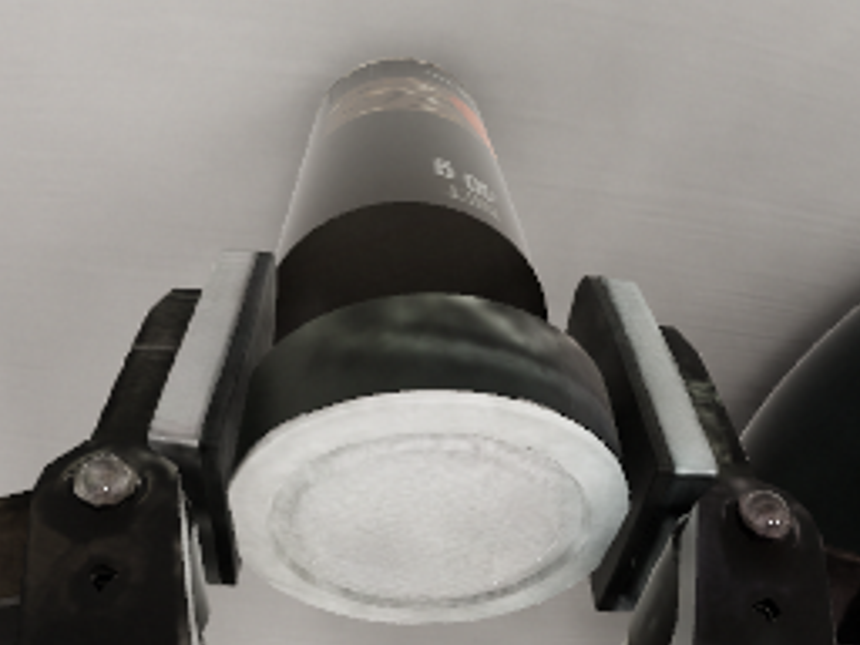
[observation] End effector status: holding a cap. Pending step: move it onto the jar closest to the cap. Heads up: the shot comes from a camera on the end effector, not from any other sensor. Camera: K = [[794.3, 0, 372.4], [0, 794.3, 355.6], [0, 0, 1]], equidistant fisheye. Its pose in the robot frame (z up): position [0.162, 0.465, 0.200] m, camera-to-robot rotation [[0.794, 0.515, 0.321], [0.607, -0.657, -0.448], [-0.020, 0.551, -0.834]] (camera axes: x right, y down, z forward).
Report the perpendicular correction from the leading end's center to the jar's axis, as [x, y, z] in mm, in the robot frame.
[0.8, -4.1, 0.0]

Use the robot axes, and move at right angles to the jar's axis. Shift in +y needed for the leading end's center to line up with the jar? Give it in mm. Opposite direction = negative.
-4

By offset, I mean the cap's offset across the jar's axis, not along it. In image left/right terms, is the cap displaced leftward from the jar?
No

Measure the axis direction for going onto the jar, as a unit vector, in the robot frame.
[0.00, 0.00, -1.00]

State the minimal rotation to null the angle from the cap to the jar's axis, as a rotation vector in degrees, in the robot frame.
[-9, -7, 0]

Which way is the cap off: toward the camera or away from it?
Toward the camera, 4 mm.

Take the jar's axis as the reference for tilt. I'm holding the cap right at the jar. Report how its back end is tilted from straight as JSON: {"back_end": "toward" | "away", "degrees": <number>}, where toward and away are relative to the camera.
{"back_end": "away", "degrees": 11}

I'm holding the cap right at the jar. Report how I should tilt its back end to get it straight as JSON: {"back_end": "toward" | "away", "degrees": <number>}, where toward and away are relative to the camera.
{"back_end": "toward", "degrees": 11}
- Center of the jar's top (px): (404, 336)
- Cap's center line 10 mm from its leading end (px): (426, 512)
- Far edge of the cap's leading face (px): (427, 535)
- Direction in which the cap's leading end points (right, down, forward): [0.02, -0.71, 0.71]
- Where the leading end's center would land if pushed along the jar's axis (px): (418, 313)
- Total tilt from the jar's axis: 11°
